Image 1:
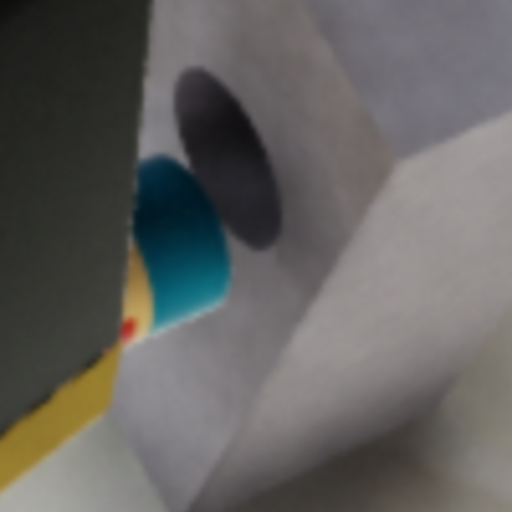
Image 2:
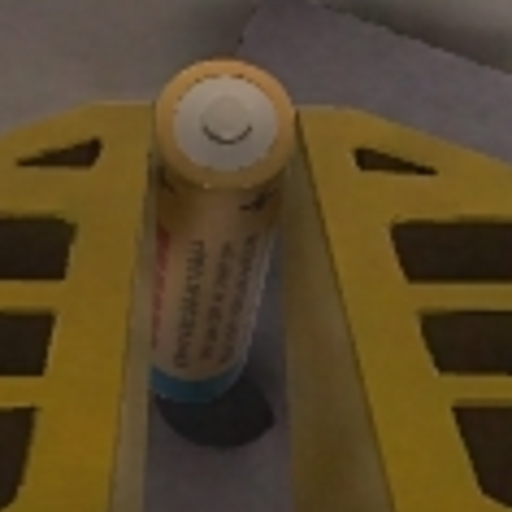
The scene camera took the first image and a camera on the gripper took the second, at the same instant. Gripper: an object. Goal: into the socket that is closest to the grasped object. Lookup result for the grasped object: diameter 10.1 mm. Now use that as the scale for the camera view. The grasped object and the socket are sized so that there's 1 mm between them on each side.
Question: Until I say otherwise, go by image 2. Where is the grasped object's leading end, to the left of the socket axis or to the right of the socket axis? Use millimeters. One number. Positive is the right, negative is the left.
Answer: -3.1
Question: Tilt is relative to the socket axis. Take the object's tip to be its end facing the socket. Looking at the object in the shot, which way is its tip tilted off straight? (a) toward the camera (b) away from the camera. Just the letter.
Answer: b
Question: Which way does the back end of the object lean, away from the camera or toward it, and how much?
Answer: Toward the camera, 3 degrees.
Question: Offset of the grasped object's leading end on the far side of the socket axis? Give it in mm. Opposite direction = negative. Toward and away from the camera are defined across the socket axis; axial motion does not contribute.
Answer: 0.5
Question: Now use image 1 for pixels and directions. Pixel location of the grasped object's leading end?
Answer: [195, 227]
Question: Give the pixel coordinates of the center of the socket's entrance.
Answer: [227, 159]
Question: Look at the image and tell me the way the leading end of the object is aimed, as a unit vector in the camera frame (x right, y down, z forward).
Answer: [0.81, -0.34, 0.48]
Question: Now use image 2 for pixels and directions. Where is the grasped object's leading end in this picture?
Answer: [188, 347]
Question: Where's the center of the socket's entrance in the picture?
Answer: [220, 378]
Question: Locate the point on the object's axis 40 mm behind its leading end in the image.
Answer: [223, 137]
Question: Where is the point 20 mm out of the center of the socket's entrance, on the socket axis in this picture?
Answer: [238, 274]
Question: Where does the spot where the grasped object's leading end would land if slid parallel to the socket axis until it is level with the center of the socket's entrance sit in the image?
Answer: [185, 367]
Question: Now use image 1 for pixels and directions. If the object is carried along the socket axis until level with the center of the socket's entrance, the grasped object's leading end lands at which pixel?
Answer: [253, 200]
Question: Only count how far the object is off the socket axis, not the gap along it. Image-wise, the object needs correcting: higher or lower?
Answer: Higher
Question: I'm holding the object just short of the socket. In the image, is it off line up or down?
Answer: down
